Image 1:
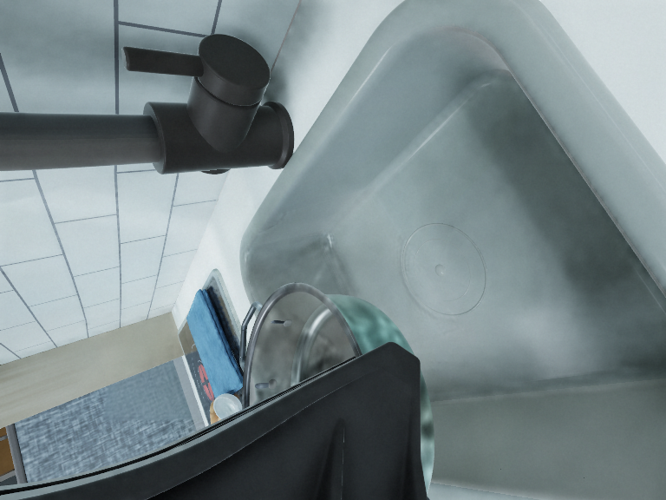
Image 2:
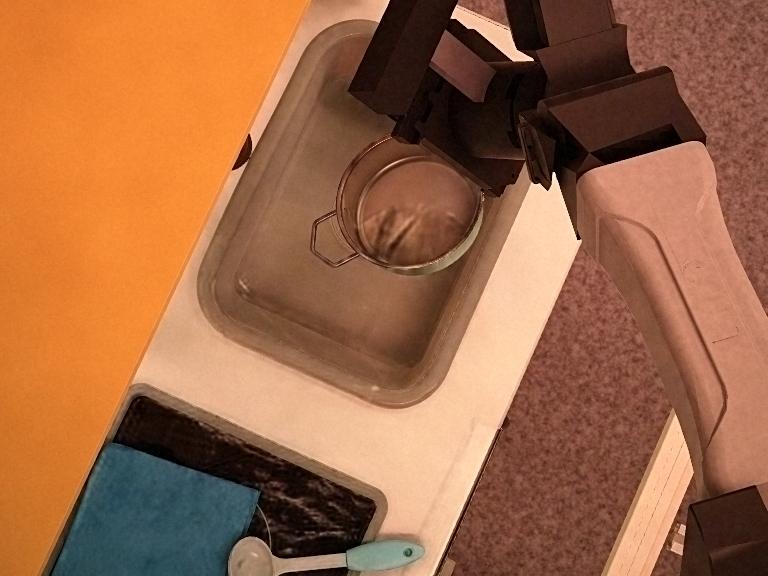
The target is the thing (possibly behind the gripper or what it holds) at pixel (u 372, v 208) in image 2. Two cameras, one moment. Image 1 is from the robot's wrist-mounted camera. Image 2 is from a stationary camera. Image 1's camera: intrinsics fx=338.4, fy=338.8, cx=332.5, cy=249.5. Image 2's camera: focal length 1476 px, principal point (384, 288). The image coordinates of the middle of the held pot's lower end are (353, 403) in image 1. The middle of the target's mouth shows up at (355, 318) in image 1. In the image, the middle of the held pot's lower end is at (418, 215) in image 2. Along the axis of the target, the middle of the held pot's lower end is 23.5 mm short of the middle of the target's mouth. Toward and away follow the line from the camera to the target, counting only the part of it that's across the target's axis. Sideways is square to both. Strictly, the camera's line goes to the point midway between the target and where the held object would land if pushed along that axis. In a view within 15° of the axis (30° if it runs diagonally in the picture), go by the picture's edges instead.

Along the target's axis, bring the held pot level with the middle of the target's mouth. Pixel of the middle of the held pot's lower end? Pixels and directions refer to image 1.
(390, 378)
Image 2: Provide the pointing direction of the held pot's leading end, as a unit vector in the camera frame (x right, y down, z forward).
[0.25, 0.32, 0.91]
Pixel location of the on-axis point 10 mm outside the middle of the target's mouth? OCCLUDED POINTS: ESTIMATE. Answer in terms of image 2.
(373, 205)
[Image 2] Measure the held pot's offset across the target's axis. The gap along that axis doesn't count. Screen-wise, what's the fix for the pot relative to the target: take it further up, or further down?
Take it further up on the screen.
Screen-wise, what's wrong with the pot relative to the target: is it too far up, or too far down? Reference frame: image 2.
It's too far down on the screen.
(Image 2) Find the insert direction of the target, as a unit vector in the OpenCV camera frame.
[-0.01, 0.12, 0.99]
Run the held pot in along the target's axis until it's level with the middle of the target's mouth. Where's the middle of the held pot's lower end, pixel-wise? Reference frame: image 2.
(417, 220)
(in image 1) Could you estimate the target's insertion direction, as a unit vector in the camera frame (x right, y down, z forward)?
[0.77, -0.22, 0.60]
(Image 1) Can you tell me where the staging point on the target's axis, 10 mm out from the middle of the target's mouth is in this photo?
(340, 325)
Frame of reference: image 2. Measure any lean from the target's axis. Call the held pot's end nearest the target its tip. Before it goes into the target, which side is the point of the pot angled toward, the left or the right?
It's angled toward the right.
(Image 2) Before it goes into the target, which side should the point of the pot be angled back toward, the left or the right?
It should be angled back toward the left.
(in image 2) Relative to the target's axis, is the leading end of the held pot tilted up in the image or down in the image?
Down
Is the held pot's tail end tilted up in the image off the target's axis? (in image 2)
Yes
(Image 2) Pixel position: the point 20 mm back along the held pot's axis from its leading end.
(412, 204)
